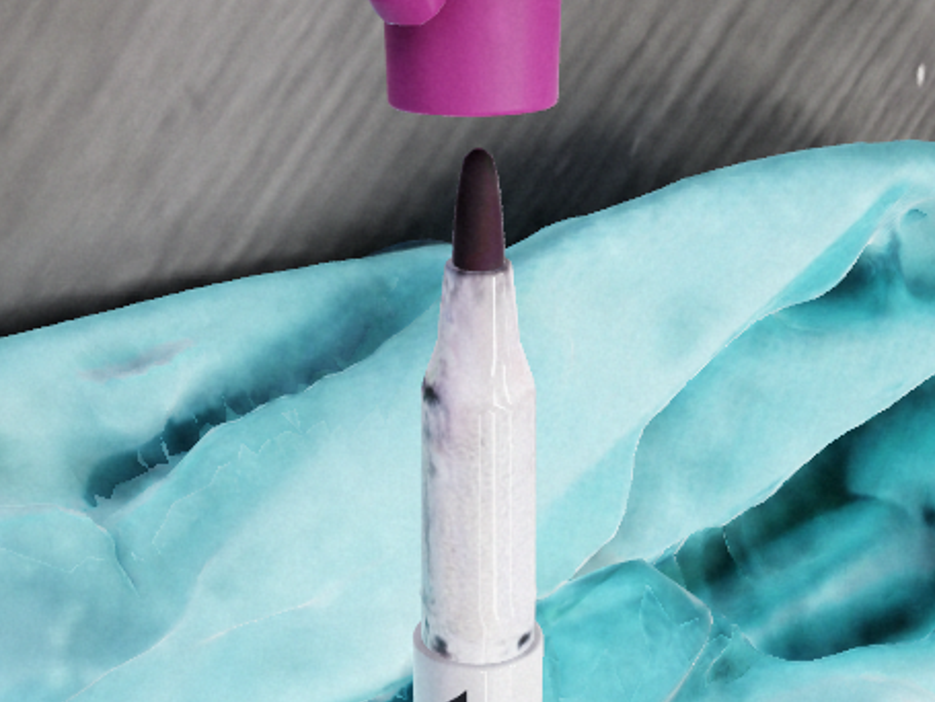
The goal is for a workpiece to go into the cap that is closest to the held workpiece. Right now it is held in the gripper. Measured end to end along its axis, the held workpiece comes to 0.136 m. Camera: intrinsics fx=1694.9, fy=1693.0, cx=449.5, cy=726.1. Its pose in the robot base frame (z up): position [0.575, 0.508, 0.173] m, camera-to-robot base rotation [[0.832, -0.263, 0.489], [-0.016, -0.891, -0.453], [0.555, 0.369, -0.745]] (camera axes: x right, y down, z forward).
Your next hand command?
Swing the workpiece's back end 7.5° toward the viewer, pivoting on its leading end. Then push it straight in.
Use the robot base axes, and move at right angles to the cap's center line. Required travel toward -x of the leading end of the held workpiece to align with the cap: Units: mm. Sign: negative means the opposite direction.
0
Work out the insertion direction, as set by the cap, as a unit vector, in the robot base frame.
[0.00, 1.00, 0.01]
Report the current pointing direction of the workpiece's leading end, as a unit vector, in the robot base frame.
[-0.07, 0.99, 0.12]
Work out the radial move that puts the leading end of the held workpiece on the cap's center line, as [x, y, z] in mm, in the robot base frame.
[-0.3, 0.0, -0.3]
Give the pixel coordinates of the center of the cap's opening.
[472, 104]
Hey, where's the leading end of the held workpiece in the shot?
[478, 149]
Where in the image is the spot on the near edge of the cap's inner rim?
[472, 115]
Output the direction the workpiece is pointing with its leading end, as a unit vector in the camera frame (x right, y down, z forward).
[-0.01, -0.82, -0.57]
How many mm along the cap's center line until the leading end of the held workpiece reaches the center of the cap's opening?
3 mm
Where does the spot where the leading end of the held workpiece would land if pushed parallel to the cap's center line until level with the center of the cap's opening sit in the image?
[478, 104]
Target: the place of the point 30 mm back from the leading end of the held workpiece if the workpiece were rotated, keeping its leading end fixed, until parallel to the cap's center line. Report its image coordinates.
[479, 583]
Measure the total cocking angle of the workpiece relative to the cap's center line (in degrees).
7.5°
